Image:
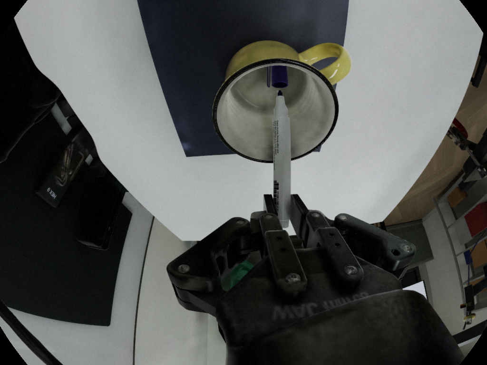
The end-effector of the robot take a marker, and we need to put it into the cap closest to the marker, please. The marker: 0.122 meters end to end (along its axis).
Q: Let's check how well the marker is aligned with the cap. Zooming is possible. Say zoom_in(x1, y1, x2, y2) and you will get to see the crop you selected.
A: zoom_in(230, 50, 330, 150)
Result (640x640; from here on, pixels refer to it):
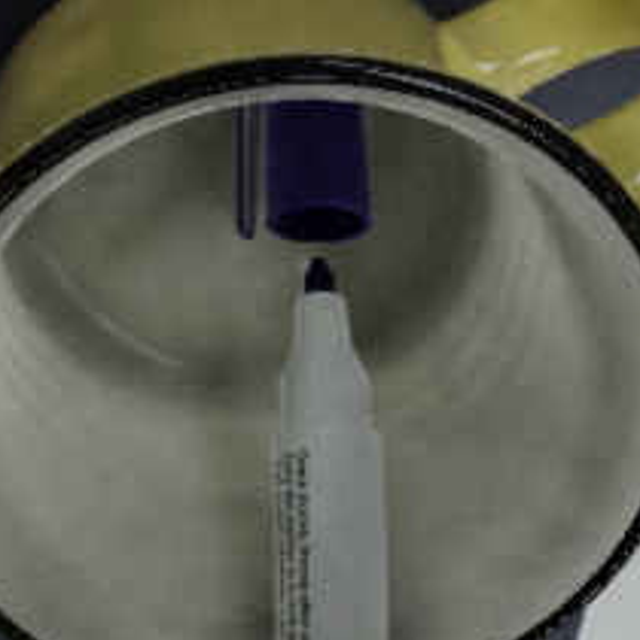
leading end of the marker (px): (318, 257)
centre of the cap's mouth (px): (318, 224)
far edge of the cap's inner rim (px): (319, 242)
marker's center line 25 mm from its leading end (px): (325, 415)
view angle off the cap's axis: 67°
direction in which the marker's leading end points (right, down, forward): [0.01, -1.00, 0.02]
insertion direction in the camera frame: [0.01, -1.00, -0.09]
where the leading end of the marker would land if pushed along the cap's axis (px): (317, 229)
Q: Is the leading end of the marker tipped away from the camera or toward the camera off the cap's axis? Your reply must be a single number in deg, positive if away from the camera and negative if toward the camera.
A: 6
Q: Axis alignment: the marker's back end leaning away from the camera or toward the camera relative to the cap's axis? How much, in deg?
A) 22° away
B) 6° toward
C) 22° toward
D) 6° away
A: B
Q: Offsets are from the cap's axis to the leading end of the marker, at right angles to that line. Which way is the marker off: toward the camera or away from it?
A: Away from the camera, 2 mm.
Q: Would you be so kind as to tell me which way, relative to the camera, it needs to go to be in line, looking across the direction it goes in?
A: Toward the camera
